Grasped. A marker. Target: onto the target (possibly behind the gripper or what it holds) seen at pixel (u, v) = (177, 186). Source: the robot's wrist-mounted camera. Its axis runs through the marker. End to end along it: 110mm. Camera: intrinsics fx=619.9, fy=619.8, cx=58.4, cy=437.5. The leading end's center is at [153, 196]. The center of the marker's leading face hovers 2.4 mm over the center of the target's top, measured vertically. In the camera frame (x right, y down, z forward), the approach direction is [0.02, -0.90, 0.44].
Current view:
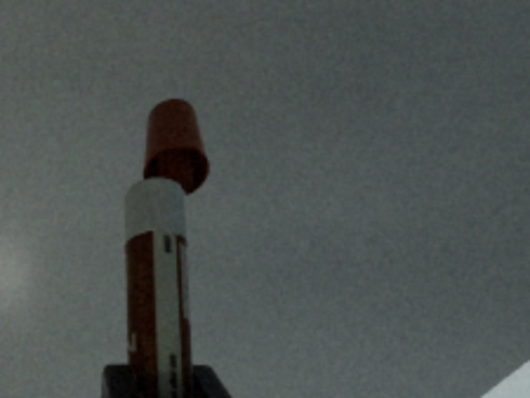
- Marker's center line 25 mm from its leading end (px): [156, 274]
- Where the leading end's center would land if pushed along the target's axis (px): [153, 190]
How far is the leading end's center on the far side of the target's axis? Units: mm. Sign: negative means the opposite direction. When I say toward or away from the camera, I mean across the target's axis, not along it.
0
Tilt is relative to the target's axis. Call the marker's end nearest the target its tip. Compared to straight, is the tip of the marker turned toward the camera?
Yes
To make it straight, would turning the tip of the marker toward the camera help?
No
